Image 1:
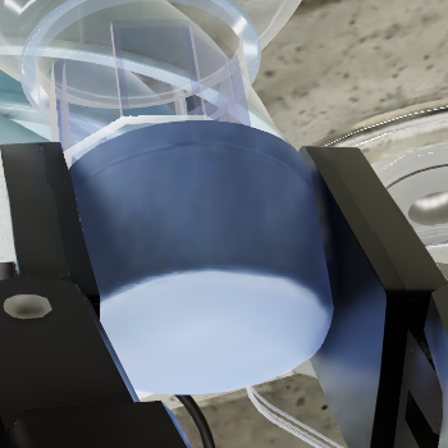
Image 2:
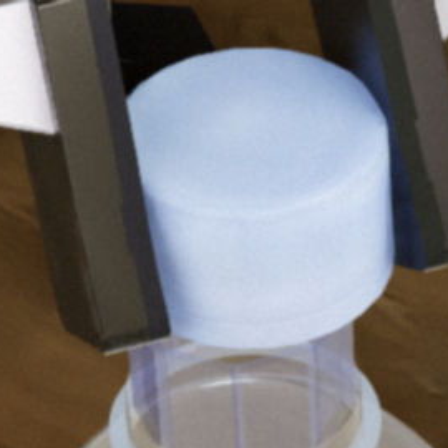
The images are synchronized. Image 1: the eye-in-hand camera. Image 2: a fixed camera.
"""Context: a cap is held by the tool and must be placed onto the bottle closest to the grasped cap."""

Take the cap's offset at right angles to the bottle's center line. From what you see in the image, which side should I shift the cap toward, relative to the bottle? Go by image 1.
The left
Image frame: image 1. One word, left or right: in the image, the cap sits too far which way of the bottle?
right
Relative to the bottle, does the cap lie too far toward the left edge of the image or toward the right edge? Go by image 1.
It lies too far toward the right edge.
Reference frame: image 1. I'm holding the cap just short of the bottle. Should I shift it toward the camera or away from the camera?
I should shift it away from the camera.
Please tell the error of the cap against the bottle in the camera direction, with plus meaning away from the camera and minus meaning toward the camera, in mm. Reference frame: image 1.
-0.7 mm
